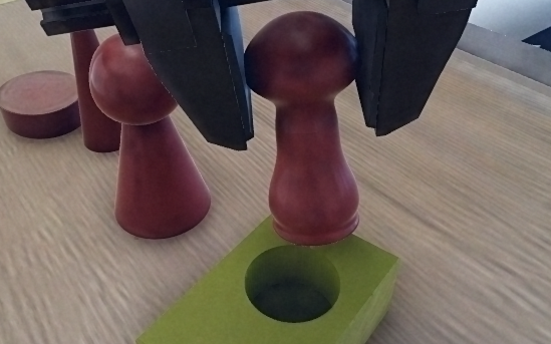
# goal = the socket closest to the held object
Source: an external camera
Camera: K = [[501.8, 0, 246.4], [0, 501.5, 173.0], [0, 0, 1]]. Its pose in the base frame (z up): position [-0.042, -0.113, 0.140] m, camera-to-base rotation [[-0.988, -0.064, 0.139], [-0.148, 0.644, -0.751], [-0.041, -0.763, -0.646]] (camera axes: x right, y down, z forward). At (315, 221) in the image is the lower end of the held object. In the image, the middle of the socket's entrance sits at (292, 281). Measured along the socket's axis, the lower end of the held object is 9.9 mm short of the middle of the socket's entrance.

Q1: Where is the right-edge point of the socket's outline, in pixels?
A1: (340, 284)
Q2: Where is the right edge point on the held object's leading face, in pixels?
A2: (359, 219)
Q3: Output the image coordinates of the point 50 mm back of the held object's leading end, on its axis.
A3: (299, 47)
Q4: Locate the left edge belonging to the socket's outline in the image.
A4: (244, 277)
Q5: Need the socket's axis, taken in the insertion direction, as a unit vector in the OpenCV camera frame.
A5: [0.04, 0.76, 0.65]
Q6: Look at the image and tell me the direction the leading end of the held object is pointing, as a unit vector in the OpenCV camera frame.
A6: [0.14, 0.86, 0.48]
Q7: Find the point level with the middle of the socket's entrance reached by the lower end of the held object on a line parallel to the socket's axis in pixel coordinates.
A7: (313, 244)
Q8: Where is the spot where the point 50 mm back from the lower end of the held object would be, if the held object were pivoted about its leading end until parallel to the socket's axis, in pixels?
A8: (326, 61)
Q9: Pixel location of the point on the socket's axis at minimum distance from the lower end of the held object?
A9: (292, 257)
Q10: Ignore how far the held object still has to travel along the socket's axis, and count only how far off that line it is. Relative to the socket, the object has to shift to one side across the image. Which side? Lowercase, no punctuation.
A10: left
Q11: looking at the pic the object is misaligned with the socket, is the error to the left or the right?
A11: to the right
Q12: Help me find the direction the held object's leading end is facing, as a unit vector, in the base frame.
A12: [-0.13, 0.17, -0.98]
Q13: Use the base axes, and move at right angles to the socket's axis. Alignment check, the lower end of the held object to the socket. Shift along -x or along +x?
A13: +x
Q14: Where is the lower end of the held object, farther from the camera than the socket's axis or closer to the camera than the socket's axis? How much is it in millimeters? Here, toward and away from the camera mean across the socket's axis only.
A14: Farther, 13.9 mm
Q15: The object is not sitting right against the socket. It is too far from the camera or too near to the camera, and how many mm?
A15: Too far from the camera, by 13.9 mm.
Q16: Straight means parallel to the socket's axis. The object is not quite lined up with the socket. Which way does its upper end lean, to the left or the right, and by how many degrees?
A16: To the left, 7°
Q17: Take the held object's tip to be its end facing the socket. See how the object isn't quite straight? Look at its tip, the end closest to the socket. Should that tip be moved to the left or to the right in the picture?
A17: Left
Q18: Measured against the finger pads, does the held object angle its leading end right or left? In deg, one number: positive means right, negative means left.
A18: -1
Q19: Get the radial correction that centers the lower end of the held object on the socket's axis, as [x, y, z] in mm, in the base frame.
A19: [5.3, 14.1, 0.0]
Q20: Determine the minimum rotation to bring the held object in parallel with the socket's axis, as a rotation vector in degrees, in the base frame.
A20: [-10, -7, 0]
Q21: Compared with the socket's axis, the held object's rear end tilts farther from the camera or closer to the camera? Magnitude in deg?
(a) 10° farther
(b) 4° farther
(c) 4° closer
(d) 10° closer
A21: a
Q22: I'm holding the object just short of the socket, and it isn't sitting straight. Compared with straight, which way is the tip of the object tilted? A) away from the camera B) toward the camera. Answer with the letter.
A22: B
